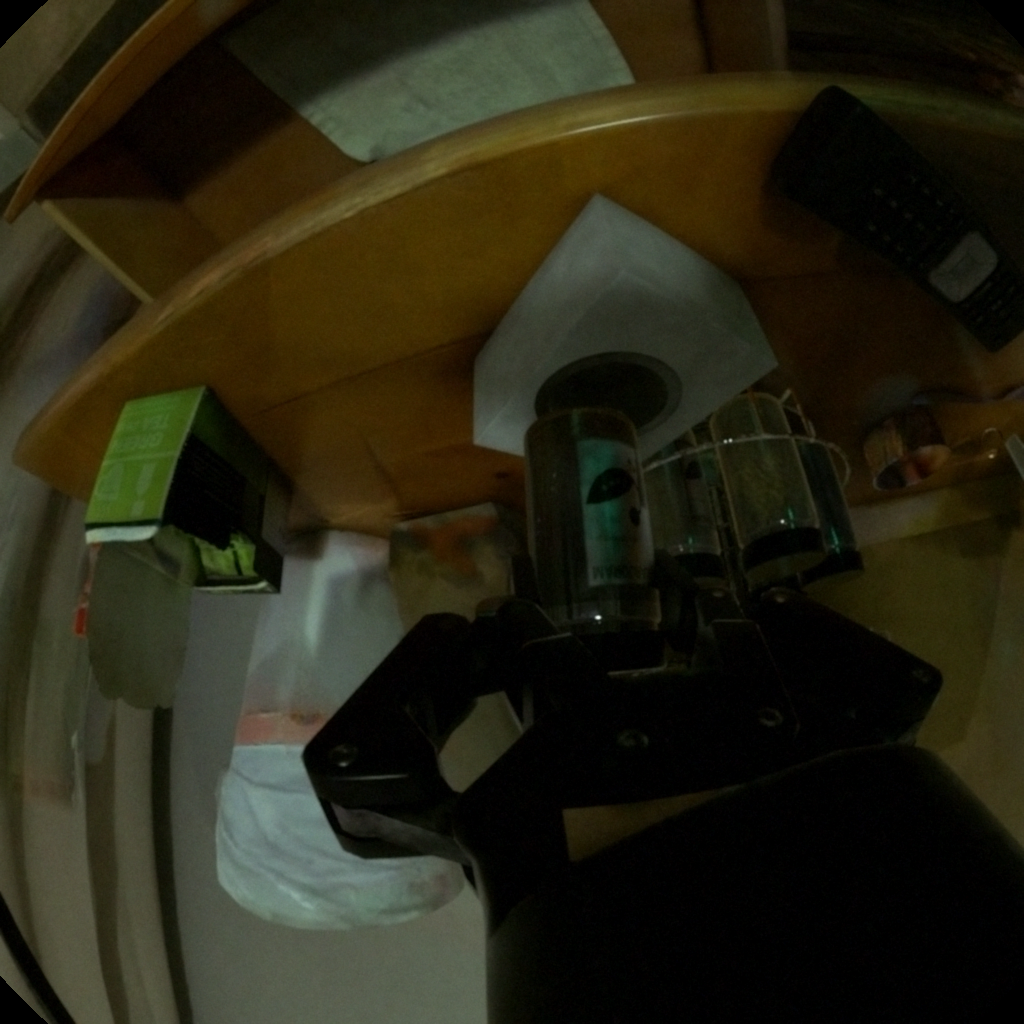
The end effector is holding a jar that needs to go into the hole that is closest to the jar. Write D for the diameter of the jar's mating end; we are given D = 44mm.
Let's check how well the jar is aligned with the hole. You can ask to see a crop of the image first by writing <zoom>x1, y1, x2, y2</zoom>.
<zoom>340, 280, 780, 720</zoom>
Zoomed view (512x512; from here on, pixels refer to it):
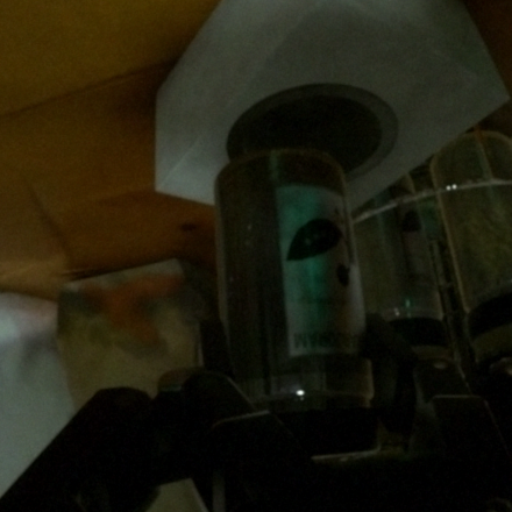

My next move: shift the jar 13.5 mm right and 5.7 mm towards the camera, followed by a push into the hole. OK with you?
Not yet. Swing the jar's tail end 4° towards the camera, pivoting on its leading end. Then make that move, and push it straight in.

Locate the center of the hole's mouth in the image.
[313, 143]

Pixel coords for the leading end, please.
[278, 178]

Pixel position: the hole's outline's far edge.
[317, 181]

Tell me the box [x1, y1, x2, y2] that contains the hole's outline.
[243, 95, 381, 182]

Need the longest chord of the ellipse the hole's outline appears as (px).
140 px

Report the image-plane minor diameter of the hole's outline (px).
84 px

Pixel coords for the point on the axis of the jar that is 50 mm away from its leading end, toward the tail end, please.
[292, 323]

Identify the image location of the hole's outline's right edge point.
[382, 134]

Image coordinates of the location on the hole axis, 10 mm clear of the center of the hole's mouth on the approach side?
[317, 167]
